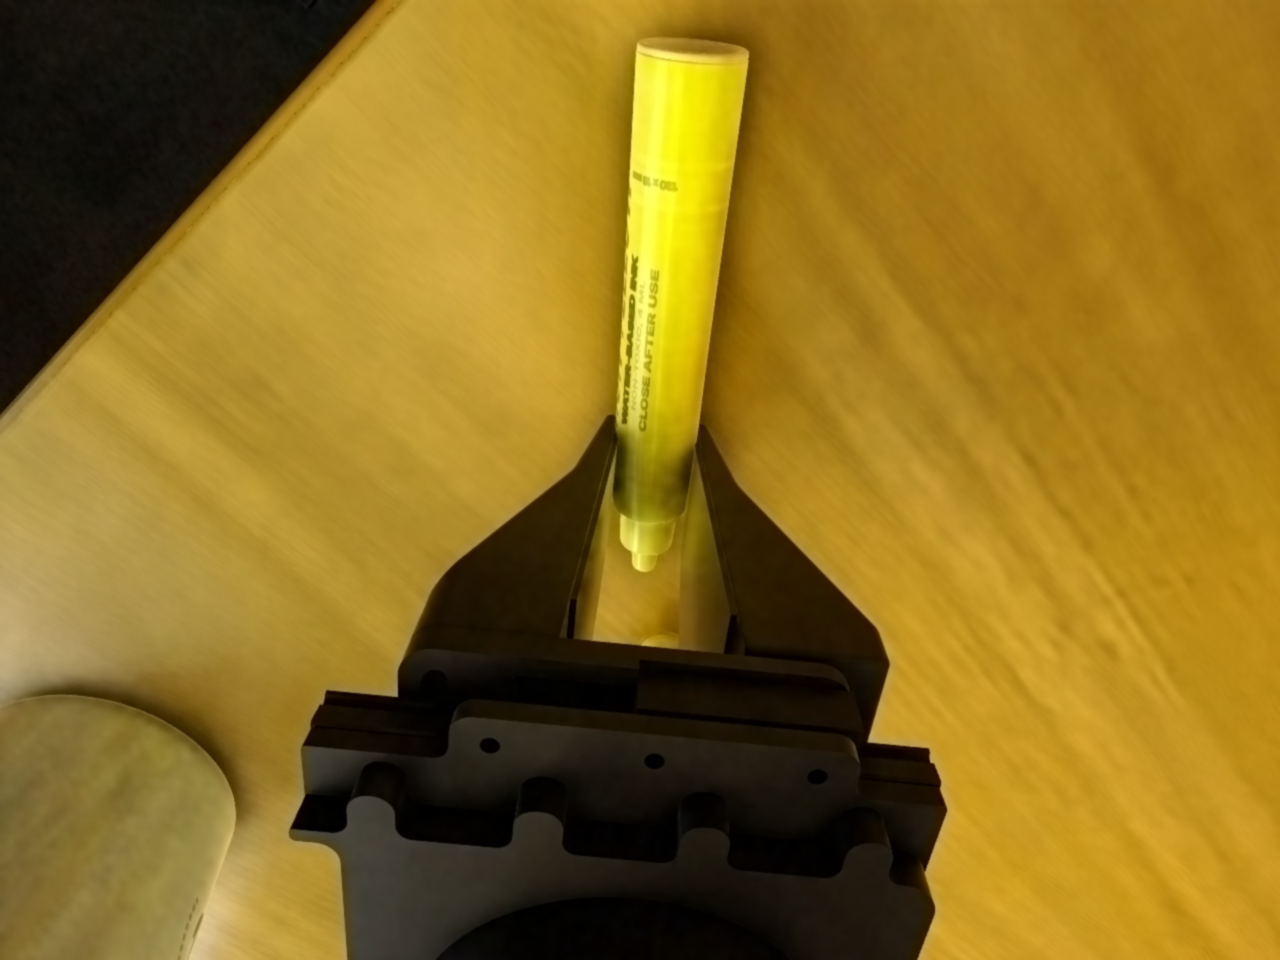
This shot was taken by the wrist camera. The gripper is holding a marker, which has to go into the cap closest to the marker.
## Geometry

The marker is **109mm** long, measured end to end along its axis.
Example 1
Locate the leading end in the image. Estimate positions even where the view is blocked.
(643,571)

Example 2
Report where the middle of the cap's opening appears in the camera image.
(666,652)

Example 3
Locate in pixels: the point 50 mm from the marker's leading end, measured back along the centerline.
(661,374)

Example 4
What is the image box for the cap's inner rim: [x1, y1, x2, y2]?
[640, 635, 691, 670]

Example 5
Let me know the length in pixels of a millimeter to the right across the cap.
4.1

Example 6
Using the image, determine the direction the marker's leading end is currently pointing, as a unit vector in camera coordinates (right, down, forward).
[-0.07, 0.84, 0.54]

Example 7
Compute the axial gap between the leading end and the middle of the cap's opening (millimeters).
26 mm

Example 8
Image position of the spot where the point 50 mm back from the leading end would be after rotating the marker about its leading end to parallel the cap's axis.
(665,373)

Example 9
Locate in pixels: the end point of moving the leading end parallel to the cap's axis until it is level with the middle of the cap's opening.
(633,654)

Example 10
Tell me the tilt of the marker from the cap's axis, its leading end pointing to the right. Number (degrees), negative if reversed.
0.8

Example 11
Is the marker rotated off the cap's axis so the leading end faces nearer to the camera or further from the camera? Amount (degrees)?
further, 0.9°

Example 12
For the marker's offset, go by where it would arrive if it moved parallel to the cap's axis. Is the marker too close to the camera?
Yes.
